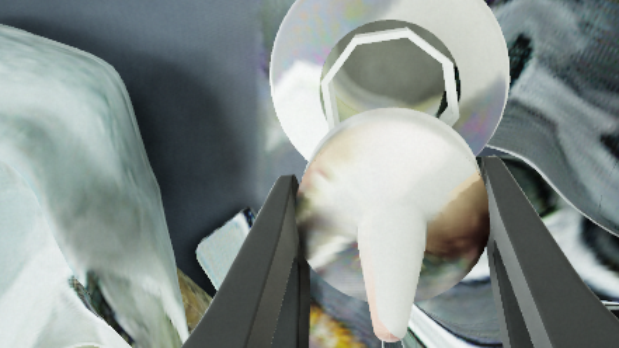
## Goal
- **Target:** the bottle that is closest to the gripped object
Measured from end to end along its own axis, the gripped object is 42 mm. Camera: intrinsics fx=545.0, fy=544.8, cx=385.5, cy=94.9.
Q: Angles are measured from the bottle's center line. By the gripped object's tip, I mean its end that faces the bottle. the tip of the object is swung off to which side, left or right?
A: right
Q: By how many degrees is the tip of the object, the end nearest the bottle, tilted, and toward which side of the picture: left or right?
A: 1.7° to the right
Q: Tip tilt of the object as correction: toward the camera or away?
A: As correction, the tip should be tilted 6.8° away from the camera.
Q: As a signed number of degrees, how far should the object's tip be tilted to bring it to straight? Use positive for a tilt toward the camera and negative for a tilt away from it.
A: -6.8°
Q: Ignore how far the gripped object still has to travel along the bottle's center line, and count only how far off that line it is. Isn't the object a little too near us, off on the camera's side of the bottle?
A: No
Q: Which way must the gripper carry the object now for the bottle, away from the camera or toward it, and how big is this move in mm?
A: Toward the camera, 17 mm.
